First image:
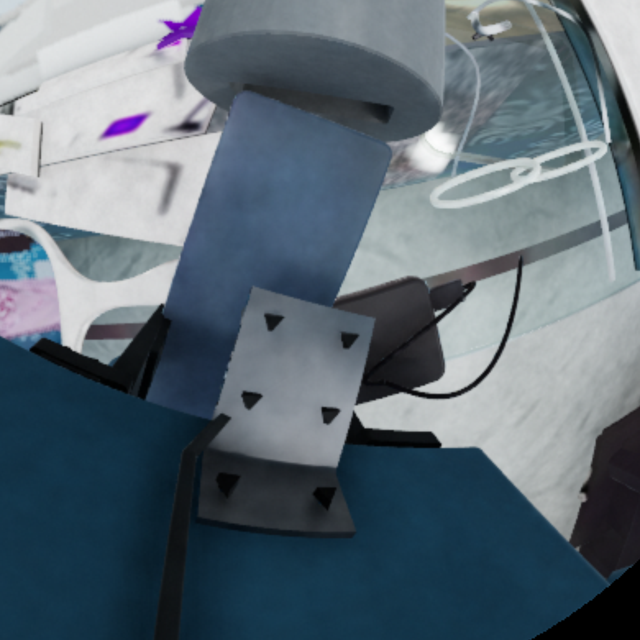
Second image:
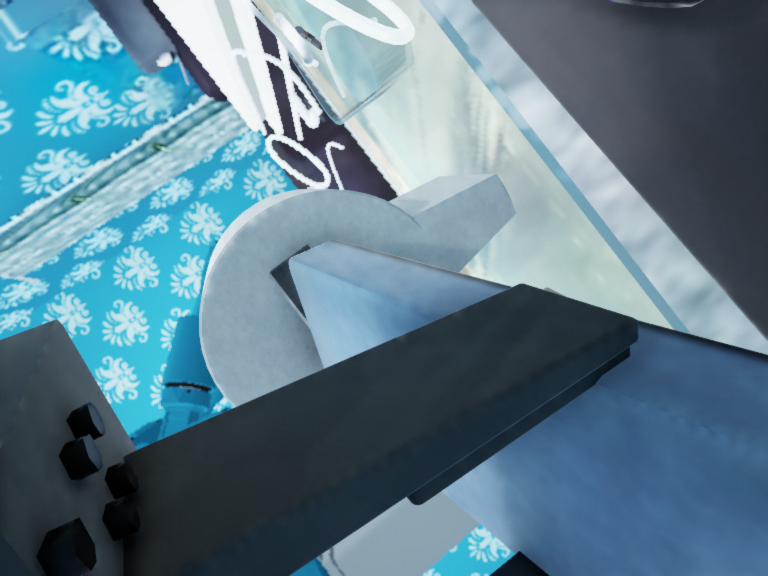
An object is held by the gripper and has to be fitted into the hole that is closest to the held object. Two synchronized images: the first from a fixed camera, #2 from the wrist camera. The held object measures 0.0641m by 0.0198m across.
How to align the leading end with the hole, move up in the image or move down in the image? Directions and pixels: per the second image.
down

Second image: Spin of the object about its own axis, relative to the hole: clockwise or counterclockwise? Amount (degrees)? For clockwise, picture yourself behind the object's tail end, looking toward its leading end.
clockwise, 16°

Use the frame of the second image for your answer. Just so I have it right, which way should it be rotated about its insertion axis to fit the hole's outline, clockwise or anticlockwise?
Anticlockwise

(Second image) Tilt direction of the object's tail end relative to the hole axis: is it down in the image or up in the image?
down

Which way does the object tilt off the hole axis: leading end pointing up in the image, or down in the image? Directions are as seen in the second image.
up

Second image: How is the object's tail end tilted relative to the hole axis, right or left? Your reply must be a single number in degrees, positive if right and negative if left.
15

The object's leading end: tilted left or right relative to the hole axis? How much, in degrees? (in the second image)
left, 15°

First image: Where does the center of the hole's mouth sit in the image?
(310, 102)

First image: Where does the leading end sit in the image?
(316, 117)

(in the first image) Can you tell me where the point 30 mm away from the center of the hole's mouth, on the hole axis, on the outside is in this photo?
(296, 175)

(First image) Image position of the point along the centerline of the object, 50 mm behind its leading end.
(272, 236)

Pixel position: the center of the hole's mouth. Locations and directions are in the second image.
(337, 321)

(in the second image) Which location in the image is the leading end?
(332, 322)

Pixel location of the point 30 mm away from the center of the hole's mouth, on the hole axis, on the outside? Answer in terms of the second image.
(358, 345)

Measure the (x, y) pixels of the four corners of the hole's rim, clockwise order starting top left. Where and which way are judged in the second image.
(266, 273), (312, 240), (399, 363), (360, 394)

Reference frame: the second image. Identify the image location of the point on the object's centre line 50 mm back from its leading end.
(411, 368)

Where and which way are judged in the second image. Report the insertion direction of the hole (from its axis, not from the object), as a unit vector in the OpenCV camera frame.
[-0.32, -0.21, 0.92]

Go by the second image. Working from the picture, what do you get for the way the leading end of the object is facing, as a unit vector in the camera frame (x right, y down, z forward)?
[-0.56, -0.21, 0.80]

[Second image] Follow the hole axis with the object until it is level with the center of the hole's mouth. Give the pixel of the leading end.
(328, 318)

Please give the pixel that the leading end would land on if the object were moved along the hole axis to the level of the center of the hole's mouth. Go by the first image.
(319, 102)
